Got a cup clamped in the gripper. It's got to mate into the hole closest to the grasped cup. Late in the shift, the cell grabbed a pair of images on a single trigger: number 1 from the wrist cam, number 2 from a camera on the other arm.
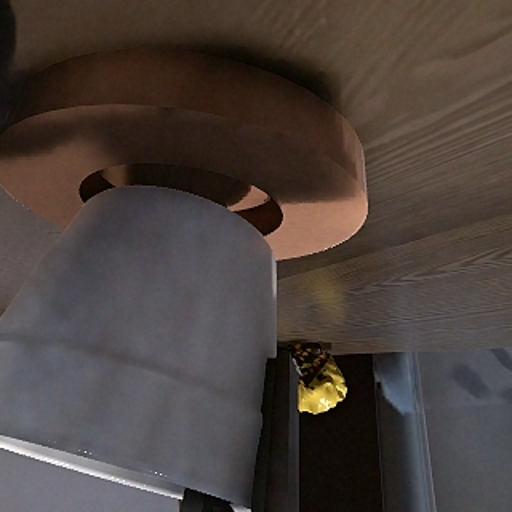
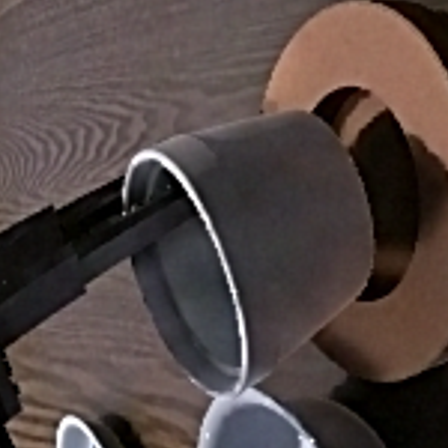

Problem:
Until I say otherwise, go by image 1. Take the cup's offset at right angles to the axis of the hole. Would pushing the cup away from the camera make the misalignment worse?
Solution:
No
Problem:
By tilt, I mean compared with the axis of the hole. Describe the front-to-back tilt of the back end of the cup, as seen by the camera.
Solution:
Leaning toward the camera
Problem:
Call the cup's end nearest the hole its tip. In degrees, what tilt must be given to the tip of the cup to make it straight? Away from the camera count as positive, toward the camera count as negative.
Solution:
-9.6°
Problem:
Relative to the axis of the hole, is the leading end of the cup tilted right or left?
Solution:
right
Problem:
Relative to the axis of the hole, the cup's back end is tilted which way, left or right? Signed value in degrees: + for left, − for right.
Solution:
8.2
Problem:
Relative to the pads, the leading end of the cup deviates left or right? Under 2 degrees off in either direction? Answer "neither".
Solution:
right
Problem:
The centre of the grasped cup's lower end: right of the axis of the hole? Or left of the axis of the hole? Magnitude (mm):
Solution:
right, 0.7 mm
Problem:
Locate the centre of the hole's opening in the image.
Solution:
(182, 211)
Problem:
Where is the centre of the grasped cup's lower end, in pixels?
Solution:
(178, 242)
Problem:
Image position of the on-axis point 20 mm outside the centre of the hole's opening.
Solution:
(173, 263)
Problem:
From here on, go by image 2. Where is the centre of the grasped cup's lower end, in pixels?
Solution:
(320, 204)
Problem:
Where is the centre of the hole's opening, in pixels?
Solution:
(353, 195)
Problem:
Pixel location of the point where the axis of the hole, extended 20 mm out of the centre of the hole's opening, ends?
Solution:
(313, 204)
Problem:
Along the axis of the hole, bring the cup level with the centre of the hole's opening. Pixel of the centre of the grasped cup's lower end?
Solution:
(346, 198)
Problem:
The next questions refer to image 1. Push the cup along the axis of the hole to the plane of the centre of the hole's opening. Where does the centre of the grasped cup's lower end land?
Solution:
(184, 207)
